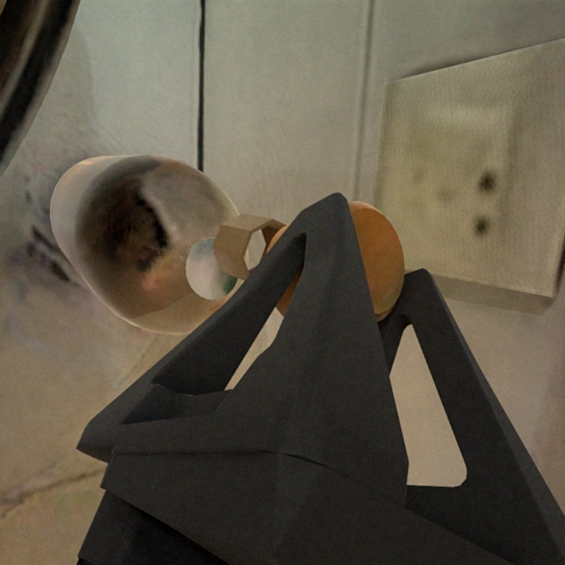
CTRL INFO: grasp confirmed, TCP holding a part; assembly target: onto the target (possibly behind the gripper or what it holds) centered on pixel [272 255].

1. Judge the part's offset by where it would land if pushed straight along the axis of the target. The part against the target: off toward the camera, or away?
toward the camera
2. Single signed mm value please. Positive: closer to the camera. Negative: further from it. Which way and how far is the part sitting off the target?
8.2
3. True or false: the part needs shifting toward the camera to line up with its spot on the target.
False
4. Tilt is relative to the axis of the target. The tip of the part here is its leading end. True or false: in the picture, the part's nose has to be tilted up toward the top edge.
True
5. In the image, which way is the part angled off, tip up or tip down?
Tip down
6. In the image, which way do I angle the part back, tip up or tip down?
Tip up
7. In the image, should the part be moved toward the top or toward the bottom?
Top
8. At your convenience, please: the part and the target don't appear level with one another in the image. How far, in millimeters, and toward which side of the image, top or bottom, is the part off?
Toward the bottom, 2.9 mm
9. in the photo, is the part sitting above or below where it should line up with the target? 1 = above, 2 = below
2
